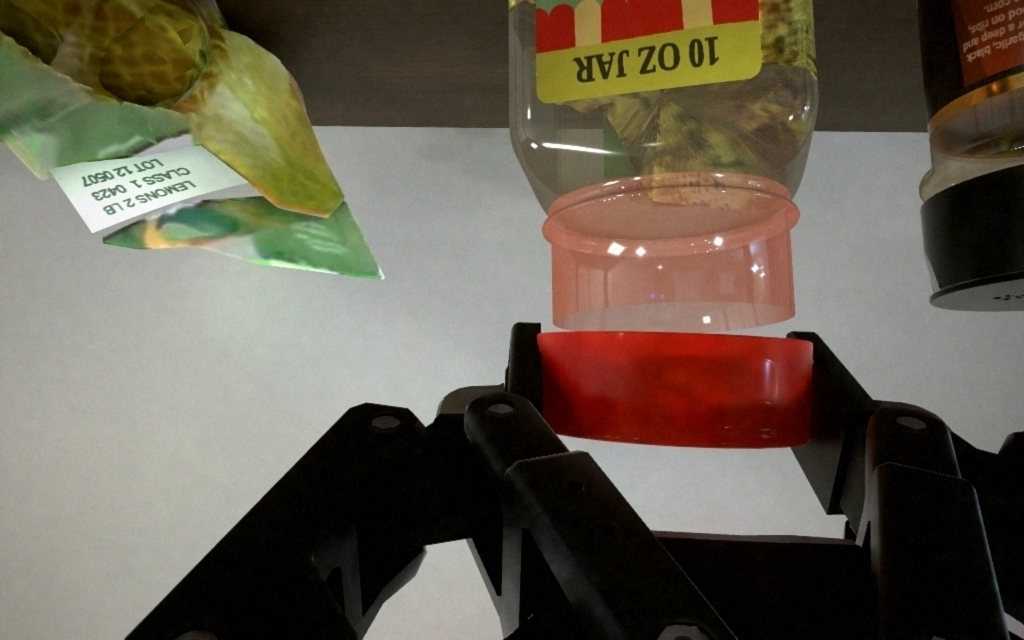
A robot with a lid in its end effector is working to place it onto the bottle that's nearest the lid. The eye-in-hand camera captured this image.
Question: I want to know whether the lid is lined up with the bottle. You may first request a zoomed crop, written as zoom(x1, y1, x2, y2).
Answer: zoom(440, 20, 890, 470)
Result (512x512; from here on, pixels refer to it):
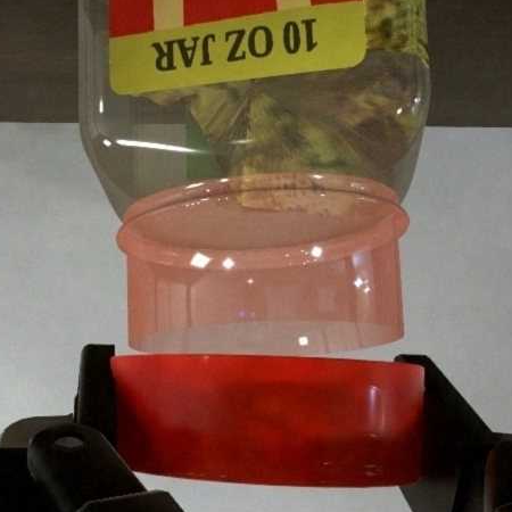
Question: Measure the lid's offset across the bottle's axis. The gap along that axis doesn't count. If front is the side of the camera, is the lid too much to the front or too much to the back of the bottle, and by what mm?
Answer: Too much to the back, 2.8 mm.
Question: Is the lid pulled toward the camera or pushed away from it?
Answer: pushed
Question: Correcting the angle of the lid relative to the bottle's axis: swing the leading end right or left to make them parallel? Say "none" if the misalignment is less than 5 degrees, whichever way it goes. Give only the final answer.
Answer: none
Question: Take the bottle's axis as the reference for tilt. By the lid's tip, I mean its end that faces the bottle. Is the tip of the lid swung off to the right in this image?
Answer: Yes.
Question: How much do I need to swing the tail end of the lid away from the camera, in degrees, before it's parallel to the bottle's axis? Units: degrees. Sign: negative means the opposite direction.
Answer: -4
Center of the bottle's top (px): (257, 241)
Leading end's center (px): (261, 362)
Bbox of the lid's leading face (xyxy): [110, 353, 424, 369]
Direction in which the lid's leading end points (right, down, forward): [0.04, -1.00, 0.06]
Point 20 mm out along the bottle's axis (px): (261, 350)
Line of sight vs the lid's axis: 88 degrees
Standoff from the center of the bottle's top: 21.9 mm
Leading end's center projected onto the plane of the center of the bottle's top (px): (256, 245)
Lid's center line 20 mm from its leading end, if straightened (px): (265, 473)
